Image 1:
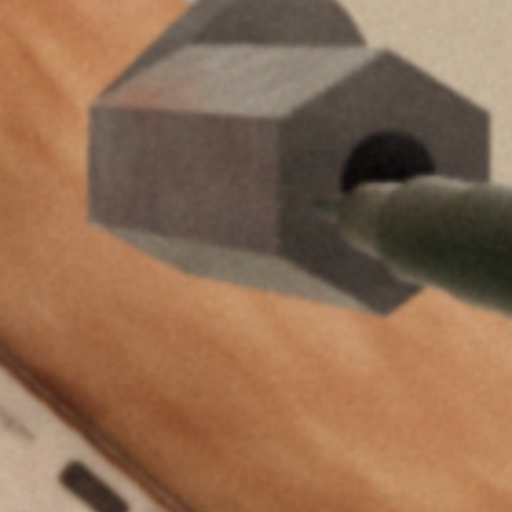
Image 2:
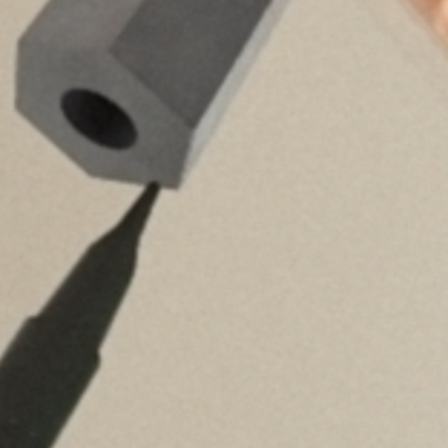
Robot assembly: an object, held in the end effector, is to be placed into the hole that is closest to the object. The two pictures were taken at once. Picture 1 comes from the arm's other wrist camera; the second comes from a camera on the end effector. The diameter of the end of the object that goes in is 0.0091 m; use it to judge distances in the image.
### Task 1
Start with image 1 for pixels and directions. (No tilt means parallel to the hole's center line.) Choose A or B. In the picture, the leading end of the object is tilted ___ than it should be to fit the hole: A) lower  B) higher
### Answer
B
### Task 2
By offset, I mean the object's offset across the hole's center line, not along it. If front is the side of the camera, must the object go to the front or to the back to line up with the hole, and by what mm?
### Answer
To the back, 9.6 mm.
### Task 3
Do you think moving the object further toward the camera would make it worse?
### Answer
Yes
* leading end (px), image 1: (315, 202)
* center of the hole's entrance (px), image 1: (389, 182)
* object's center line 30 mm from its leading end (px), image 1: (462, 238)
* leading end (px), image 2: (158, 179)
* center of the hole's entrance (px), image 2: (98, 119)
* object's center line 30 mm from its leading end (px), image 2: (27, 399)
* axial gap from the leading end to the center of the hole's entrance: 4.4 mm
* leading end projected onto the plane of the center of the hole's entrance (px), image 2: (176, 151)
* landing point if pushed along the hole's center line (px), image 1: (295, 200)
